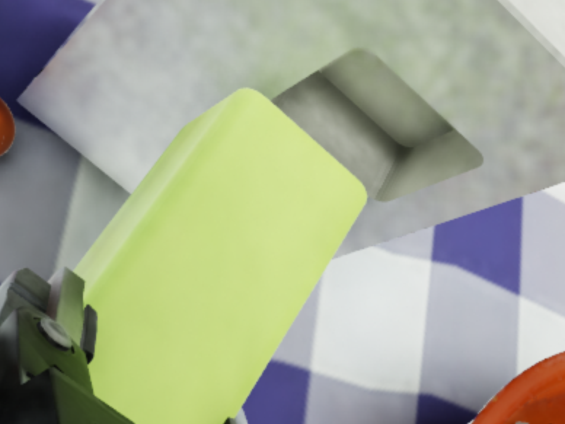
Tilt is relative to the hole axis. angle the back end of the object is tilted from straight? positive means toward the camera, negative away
-5°
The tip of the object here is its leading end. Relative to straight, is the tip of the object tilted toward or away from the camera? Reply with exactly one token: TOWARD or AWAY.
TOWARD
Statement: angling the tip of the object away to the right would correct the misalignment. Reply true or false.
false
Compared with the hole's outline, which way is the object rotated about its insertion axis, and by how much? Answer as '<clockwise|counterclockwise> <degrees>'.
counterclockwise 2
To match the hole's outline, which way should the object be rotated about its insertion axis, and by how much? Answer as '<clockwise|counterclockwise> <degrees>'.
clockwise 2
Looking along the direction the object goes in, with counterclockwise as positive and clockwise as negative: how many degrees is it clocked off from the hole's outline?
2°
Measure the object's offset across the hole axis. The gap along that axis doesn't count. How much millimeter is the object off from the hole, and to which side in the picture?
14.4 mm to the left
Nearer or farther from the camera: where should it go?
nearer
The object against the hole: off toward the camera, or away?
away
